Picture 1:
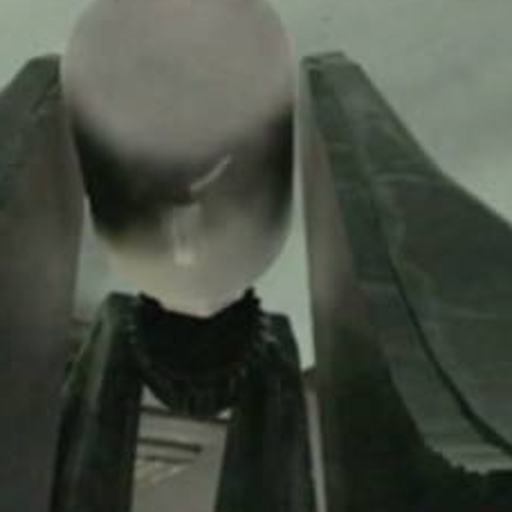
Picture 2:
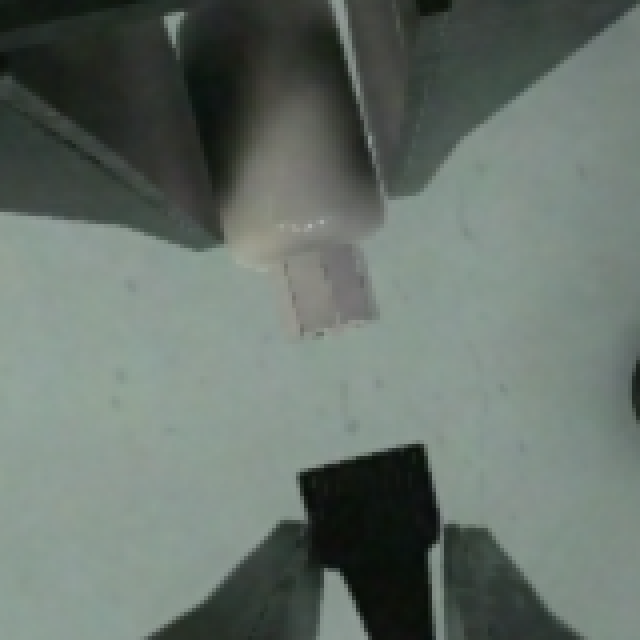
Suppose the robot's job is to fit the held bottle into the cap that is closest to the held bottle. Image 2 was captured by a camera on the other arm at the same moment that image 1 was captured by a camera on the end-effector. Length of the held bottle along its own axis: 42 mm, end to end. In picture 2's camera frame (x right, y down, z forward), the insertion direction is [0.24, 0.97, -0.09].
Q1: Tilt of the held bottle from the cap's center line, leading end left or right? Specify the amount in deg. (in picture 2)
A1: Right, 1°
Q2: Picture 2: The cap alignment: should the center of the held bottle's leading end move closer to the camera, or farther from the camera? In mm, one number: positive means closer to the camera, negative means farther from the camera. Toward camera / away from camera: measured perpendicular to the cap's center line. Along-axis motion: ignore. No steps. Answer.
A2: 0
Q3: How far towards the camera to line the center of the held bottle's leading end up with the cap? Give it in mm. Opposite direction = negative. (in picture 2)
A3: 0
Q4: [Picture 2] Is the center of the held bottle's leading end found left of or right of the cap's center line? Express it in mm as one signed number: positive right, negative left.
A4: 0
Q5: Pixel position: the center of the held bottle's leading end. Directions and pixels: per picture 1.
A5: (198,265)
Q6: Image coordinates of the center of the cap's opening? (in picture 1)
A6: (197,320)
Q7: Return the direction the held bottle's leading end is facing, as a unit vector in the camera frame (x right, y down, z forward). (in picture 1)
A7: [0.03, 0.58, 0.81]
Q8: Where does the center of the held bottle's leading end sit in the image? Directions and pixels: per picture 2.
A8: (333,331)
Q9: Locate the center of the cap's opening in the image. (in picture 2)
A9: (359,456)
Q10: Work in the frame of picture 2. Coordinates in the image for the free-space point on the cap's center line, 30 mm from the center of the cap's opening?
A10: (303,218)
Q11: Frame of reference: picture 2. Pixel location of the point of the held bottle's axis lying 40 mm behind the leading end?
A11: (253,21)
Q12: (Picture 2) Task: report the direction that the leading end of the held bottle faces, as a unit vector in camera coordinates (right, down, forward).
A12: [0.25, 0.96, -0.09]
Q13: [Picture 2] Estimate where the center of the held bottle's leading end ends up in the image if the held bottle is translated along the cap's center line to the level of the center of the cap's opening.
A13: (363,456)
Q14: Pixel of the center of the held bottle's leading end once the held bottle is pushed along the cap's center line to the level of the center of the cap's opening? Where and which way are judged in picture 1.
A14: (201,323)
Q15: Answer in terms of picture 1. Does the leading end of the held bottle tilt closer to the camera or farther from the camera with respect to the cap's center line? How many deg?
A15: 0°
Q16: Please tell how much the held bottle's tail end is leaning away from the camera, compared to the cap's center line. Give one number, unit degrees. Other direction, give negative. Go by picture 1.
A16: 0
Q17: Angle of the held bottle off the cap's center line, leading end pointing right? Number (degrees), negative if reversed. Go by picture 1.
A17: 1
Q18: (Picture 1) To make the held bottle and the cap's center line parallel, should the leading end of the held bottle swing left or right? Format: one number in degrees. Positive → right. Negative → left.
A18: -1
